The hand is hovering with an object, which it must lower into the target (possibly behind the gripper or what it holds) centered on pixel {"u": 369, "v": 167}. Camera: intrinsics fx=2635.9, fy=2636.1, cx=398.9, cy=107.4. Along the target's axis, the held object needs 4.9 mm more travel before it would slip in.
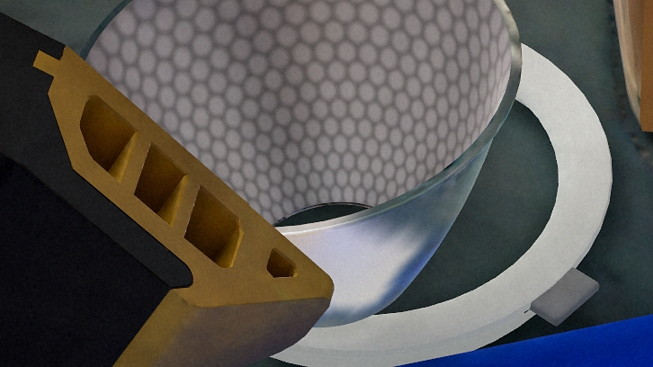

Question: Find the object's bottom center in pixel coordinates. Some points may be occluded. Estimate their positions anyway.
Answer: [329, 262]
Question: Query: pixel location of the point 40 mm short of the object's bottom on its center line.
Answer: [297, 94]
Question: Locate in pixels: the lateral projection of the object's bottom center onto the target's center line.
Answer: [368, 149]
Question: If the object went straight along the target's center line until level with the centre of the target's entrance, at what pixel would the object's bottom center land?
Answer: [331, 281]
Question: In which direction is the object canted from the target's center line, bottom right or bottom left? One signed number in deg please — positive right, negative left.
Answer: 4
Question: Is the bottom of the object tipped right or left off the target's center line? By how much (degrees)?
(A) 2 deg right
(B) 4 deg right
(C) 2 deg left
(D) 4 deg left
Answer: B
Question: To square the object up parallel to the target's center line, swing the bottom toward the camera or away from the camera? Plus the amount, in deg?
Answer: away, 1 deg
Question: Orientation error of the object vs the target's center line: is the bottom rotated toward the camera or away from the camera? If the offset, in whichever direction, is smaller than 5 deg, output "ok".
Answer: ok
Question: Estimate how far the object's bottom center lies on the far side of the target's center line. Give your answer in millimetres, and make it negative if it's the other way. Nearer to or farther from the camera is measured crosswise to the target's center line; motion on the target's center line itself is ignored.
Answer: -27.8
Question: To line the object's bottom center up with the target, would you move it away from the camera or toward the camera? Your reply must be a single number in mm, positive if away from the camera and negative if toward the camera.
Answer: 27.8
